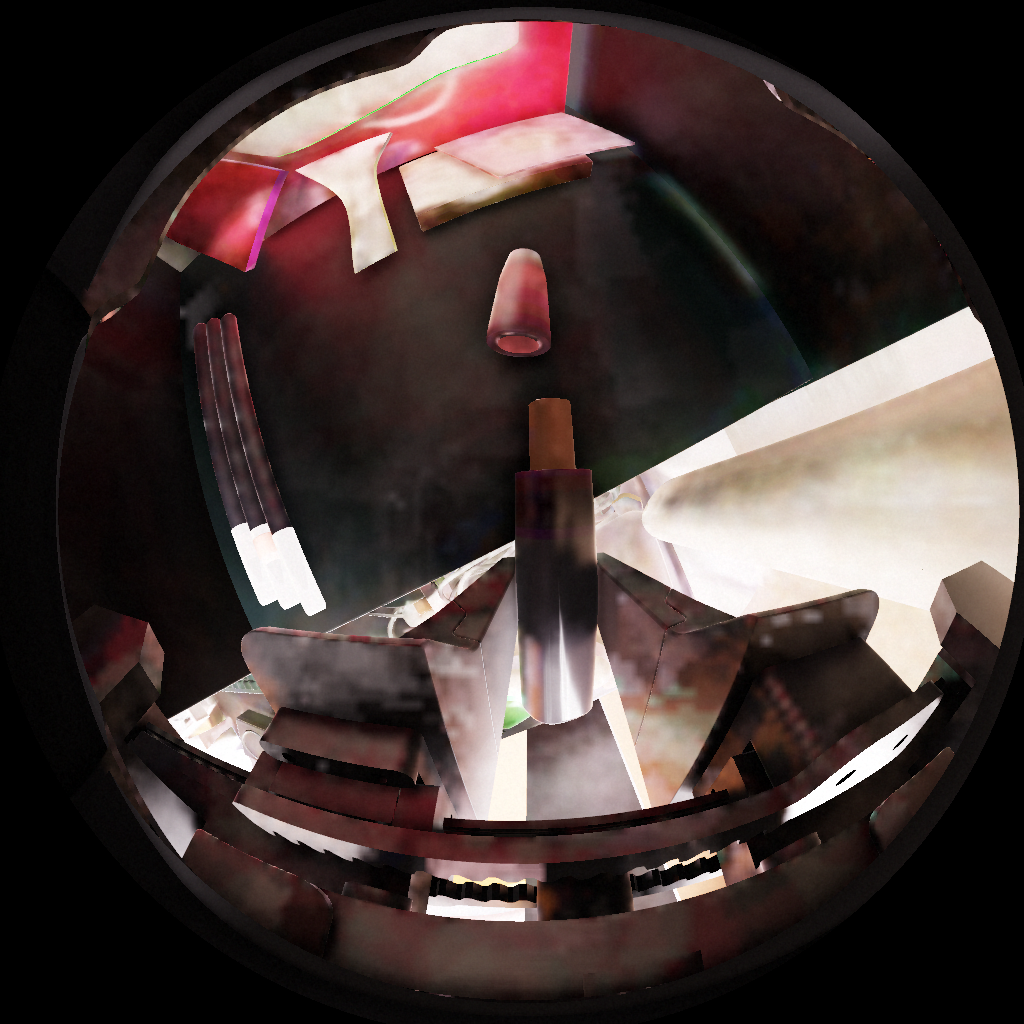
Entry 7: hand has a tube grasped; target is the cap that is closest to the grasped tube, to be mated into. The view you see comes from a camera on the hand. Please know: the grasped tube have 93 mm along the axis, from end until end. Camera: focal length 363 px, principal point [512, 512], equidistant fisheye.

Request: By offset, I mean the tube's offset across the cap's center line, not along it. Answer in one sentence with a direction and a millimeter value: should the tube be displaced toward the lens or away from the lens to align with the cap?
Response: It should be displaced 1.3 mm away from the lens.
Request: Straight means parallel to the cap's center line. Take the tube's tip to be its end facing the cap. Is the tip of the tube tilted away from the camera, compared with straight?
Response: No
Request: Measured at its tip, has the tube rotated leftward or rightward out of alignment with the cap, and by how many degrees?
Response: Leftward, 7°
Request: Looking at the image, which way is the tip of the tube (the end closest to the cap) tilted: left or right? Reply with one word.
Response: left
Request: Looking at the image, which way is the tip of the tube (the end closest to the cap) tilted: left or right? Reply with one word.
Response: left
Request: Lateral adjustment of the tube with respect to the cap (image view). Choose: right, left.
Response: Left
